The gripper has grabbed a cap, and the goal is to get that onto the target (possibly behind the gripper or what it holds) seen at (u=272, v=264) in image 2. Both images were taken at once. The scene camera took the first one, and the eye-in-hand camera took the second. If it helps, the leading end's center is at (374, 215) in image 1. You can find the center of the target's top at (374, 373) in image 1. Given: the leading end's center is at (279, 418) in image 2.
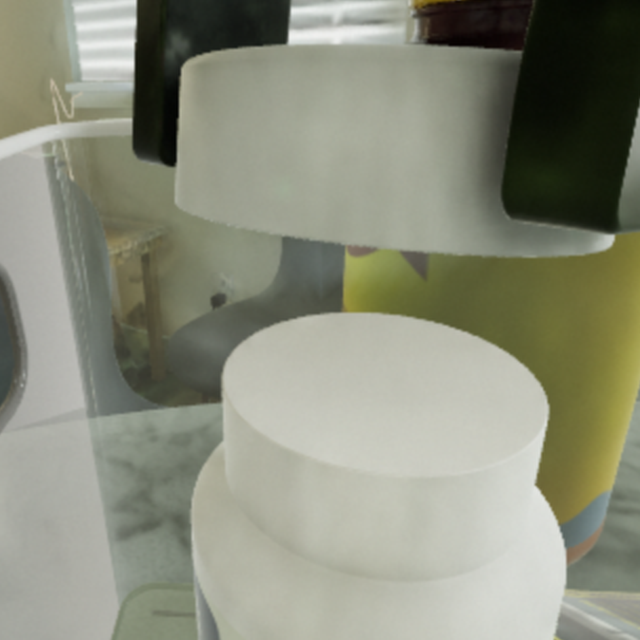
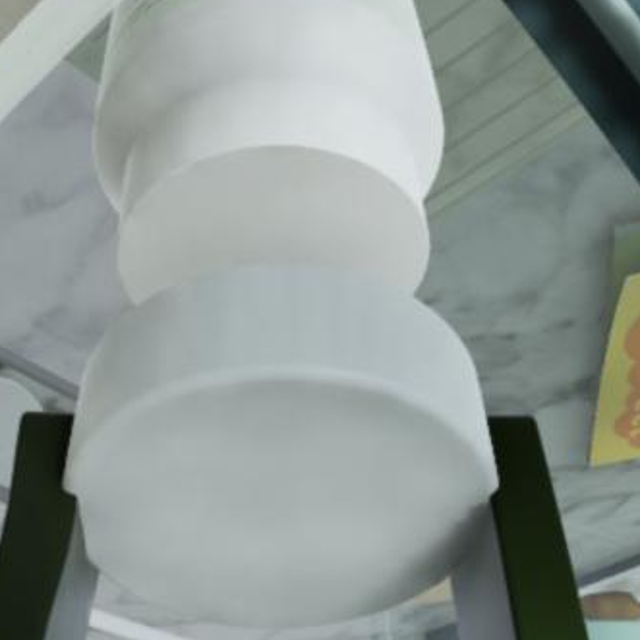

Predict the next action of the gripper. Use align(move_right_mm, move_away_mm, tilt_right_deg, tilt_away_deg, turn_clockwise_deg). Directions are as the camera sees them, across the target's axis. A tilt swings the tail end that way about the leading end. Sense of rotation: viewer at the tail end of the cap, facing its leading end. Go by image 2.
align(-0.1, -2.3, 1, 9, 0)
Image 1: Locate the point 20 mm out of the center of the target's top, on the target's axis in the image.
(383, 229)
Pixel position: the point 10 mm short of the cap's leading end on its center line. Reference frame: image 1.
(386, 127)
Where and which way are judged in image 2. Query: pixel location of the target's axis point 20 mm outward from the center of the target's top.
(277, 391)
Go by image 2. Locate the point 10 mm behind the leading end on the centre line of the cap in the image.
(280, 485)
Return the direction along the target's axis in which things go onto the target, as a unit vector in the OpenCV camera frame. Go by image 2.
[-0.02, -0.76, 0.65]
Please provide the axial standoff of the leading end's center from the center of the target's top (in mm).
22
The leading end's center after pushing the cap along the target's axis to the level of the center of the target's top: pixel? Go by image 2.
(273, 276)
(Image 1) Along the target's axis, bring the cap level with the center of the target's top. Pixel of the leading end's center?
(364, 380)
